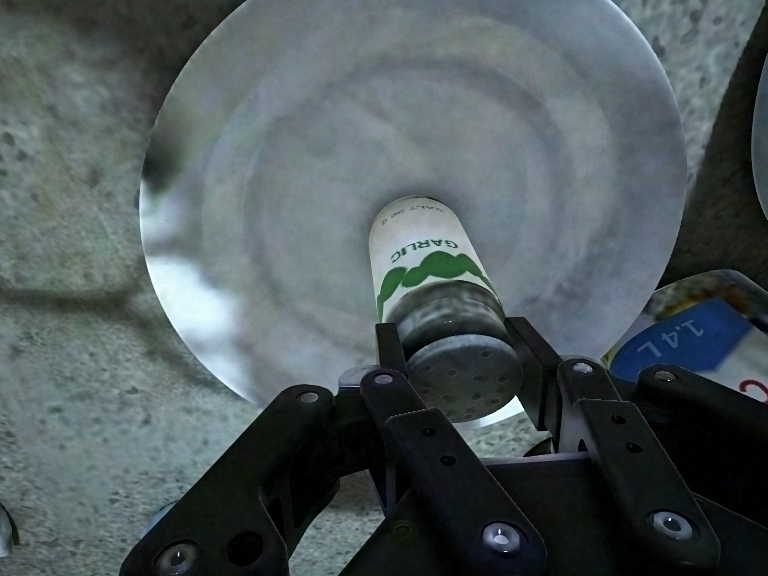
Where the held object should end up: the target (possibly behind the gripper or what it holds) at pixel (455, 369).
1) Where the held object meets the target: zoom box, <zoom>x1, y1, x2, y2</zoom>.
<zoom>360, 270, 600, 510</zoom>
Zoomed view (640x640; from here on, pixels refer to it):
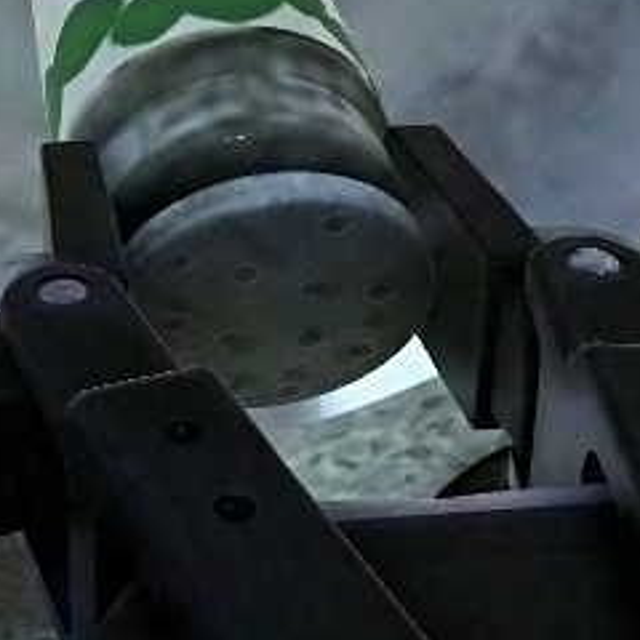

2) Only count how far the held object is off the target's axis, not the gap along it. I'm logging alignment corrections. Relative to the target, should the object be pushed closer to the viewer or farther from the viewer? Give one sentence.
It should be pushed farther from the viewer.

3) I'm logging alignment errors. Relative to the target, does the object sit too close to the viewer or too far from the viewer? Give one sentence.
It sits too close to the viewer.

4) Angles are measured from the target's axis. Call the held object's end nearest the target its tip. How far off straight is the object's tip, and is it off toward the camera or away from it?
8°, toward the camera

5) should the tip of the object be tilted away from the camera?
yes
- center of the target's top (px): [254, 265]
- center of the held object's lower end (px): [263, 281]
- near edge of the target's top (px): [214, 140]
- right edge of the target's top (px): [416, 218]
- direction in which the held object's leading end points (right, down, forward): [-0.08, -0.65, 0.76]
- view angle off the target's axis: 44°
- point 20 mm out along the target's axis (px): [291, 388]
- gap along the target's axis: 5.1 mm
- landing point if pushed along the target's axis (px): [254, 253]
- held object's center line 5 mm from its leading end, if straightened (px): [273, 311]
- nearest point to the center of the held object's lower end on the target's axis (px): [262, 294]
